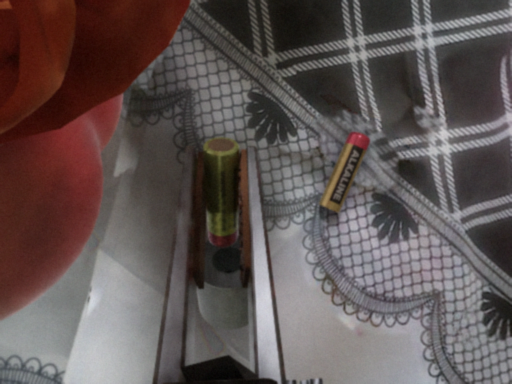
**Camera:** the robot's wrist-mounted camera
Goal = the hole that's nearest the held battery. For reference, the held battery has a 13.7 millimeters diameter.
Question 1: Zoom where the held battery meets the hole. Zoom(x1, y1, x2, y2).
zoom(150, 130, 310, 290)
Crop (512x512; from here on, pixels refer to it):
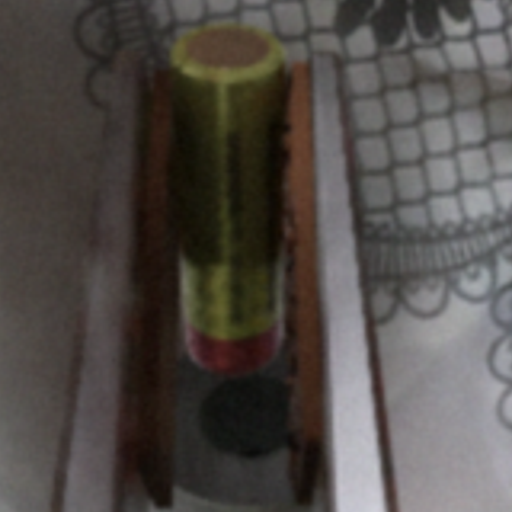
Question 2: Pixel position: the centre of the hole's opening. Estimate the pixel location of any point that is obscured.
(251, 414)
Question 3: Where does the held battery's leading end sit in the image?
(234, 353)
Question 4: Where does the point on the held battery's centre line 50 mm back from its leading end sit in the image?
(228, 48)
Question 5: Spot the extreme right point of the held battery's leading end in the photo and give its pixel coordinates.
(275, 351)
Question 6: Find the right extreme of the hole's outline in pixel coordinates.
(304, 410)
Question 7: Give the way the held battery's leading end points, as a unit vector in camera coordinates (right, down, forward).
[-0.04, 0.80, 0.59]
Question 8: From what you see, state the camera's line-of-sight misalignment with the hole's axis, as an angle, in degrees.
41°
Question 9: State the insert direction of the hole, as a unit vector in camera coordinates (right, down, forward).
[-0.02, 0.79, 0.61]
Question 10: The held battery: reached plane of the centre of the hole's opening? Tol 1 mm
no
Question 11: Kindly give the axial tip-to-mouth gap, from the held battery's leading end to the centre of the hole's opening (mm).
14.7 mm
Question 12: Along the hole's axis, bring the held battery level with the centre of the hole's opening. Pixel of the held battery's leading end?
(238, 420)
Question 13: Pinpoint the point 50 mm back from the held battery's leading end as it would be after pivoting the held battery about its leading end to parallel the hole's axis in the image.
(217, 54)
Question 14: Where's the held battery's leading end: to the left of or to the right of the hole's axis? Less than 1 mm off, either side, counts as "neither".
left
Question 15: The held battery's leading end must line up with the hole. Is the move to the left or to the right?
right
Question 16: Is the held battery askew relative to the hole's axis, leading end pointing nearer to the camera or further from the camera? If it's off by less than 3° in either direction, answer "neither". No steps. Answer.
neither
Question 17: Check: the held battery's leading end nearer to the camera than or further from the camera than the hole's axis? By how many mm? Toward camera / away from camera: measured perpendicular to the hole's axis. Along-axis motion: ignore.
nearer, 1.0 mm
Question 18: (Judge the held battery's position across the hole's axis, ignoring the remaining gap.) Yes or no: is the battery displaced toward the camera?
Yes
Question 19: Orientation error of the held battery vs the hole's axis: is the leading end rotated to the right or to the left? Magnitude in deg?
left, 1°
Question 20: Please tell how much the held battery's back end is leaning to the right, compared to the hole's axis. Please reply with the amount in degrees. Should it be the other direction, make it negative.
+1
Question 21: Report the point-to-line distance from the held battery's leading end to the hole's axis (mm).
2.3 mm
